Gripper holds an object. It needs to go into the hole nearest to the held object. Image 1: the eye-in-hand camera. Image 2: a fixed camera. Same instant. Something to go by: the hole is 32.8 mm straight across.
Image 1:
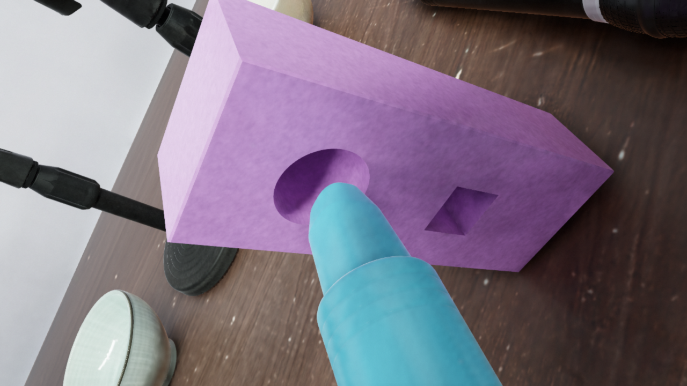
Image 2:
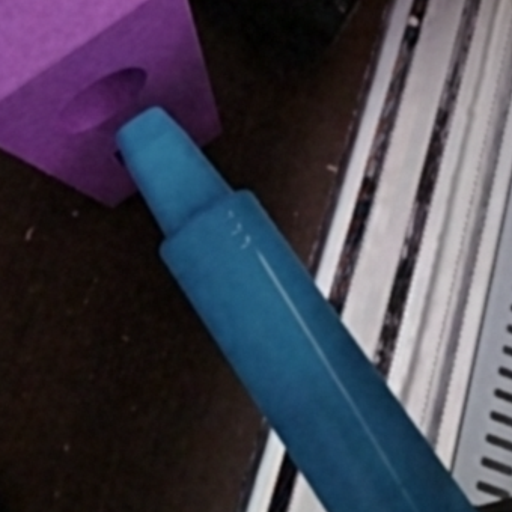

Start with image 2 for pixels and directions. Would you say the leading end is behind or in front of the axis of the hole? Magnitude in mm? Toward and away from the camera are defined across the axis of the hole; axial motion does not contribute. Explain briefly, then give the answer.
Image 2: leading end at x=138, y=123, hole at x=102, y=101
Image 1: leading end at x=334, y=202, hole at x=322, y=189
Let g be the gap along the axis, d the offset away from image 2's camera, and s the offset to the right in image 2
s ≈ 5.4 mm
In image 2 it looks 11.0 mm out along the axis: 0.94 g + 0.35 d = 11.0
In image 1 it looks 1.6 mm across the axis (right is positive): 0.7 d + 0.72 s = 1.6
Solving: g = 12.9 mm, d = -3.3 mm
Answer: 3.3 mm in front
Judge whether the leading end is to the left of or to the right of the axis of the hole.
Right
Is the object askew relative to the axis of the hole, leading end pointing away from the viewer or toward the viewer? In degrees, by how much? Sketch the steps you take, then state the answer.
If it were straight, the object would be seen about 73° from end-on
It's seen about 71° from end-on
Its rear end leans 73 - 71 = 2° toward the viewer, so its leading end points away from the viewer
Answer: 2 deg away
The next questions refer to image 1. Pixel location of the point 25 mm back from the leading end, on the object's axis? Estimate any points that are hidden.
x=362, y=265
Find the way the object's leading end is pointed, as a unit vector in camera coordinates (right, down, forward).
[-0.31, -0.66, 0.69]
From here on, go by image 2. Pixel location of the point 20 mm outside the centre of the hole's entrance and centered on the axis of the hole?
x=137, y=154
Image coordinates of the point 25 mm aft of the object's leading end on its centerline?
x=184, y=191
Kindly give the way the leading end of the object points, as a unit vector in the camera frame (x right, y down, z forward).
[-0.55, -0.81, 0.18]
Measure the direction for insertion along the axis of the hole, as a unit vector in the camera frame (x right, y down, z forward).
[-0.55, -0.82, 0.16]
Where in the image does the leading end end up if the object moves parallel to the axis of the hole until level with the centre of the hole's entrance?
x=114, y=88
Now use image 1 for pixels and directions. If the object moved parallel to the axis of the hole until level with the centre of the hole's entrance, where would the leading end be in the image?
x=321, y=174
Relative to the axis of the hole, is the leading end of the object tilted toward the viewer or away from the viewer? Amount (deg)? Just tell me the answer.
1 deg away
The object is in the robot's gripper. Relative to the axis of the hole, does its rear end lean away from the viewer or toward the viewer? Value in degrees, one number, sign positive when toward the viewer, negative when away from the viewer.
1
